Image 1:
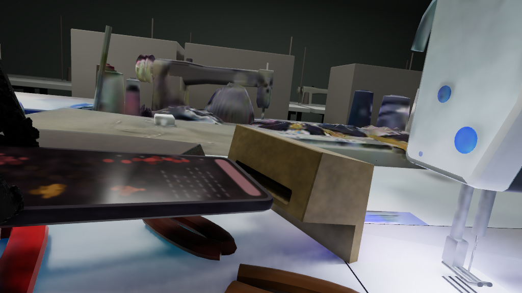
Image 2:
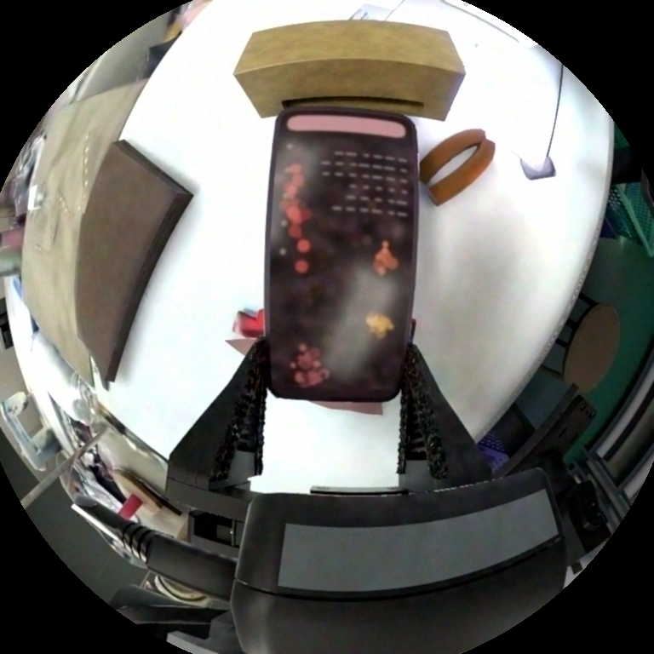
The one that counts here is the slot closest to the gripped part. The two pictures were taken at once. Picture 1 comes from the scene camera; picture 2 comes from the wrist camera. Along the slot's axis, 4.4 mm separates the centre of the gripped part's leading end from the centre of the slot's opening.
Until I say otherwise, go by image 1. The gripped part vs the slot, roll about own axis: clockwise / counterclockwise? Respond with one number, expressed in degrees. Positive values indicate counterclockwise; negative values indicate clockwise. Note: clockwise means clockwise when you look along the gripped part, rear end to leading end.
-7

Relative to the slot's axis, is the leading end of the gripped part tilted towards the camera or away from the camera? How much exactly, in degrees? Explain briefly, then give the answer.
If it were straight, the gripped part would be seen about 57° from end-on
It's seen about 59° from end-on
Its rear end leans 59 - 57 = 2° away from the camera, so its leading end points towards the camera
=> towards, 2 degrees

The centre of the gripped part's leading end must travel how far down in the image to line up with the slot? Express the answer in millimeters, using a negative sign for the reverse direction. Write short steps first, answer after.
Leading end at [250, 180], slot at [258, 179]
Gap along the axis ≈ 4.4 mm
Pushed straight in, it lands at [255, 181]
Its miss has a component of 2.4 px down in the image
Scale that way ≈ 1.38 px/mm
Offset = 2.4 / 1.38 = 1.7 mm
=> -1.7

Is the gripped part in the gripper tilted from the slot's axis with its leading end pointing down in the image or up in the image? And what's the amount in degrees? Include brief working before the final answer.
Leading end at [250, 180]
50 mm back along its center line: [182, 180]
If it were straight, that would be at [184, 171]
The difference has a component of 9.2 px down in the image
At about 1.59 px/mm, that's 9.2 / 1.59 = 5.8 mm
Its rear end leans asin(5.8 / 50) = 7° that way, so its leading end points up in the image
=> up, 7 degrees

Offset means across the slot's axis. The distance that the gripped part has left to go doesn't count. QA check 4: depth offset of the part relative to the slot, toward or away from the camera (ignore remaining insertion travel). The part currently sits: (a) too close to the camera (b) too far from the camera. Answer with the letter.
b
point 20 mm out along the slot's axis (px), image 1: [234, 175]
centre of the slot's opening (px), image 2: [352, 101]
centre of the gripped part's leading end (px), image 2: [347, 109]
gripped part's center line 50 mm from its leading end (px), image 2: [344, 187]
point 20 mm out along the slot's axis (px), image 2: [351, 126]
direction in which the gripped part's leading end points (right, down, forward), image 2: [0.04, -0.97, -0.25]
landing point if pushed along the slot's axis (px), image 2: [347, 104]

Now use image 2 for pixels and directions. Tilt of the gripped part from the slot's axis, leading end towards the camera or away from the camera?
towards

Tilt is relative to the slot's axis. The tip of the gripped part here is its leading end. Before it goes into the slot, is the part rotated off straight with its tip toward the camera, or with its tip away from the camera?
It's rotated with its tip toward the camera.

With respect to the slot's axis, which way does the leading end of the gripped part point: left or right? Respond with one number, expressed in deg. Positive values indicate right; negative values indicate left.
-1

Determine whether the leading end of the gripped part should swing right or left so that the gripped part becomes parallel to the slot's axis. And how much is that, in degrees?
right, 1 degree
